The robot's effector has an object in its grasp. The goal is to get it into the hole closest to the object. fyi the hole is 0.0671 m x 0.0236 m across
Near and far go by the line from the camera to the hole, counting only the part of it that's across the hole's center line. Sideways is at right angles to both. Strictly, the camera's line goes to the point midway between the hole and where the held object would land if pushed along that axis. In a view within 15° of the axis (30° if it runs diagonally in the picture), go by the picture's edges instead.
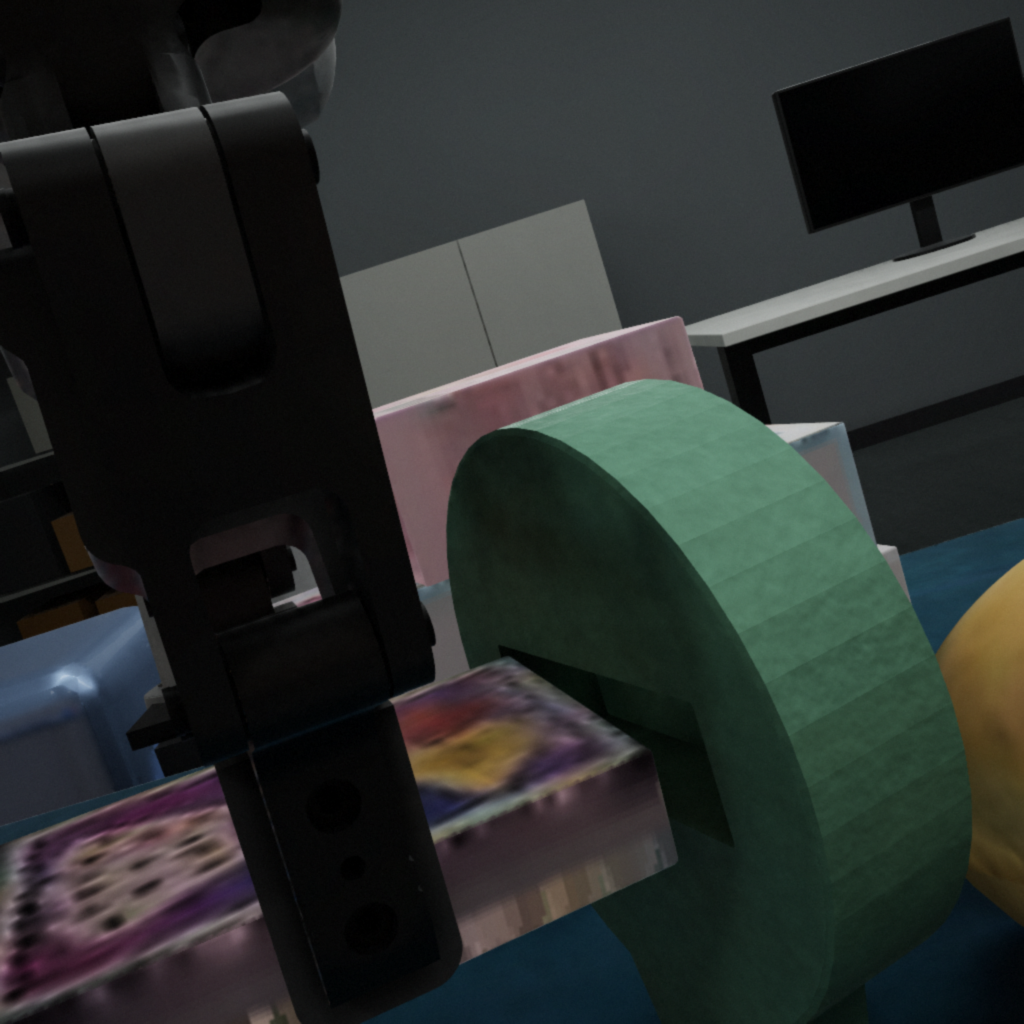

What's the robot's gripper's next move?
Tilt the object's back end 5 deg toward the bottom of the picture and 4 deg toward the viewer, pivoting on its leading end. Twist it 3 deg anticlockwise, as seen from its back end. Shift the object 2.5 mm away from the viewer. Then push it straight in.
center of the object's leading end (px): (586, 741)
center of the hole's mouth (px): (598, 731)
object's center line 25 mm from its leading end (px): (449, 797)
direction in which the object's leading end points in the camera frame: [0.90, -0.30, 0.31]
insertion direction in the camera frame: [0.85, -0.34, 0.40]
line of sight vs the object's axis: 72 deg
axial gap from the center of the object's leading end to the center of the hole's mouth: 4.0 mm
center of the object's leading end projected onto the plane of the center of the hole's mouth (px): (605, 731)
